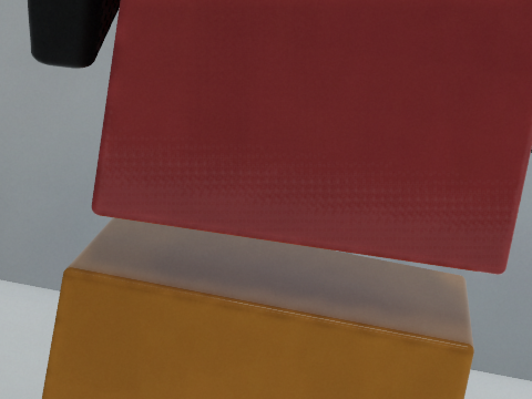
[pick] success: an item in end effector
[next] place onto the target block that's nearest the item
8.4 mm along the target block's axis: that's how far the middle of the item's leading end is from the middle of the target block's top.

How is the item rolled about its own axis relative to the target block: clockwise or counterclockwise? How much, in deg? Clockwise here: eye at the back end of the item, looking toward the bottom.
counterclockwise, 7 degrees
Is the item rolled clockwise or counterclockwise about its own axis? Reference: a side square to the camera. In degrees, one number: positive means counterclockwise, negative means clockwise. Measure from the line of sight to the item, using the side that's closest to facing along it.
+5
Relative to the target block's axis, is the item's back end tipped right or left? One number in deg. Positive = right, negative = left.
-1
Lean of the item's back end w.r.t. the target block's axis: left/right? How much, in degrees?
left, 1 degree
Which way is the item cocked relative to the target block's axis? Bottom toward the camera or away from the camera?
away
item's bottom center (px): [291, 191]
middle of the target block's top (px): [281, 270]
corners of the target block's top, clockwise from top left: [116, 206], [469, 274], [478, 347], [61, 266]
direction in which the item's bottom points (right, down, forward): [-0.15, 0.93, 0.33]
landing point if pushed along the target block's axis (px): [277, 269]
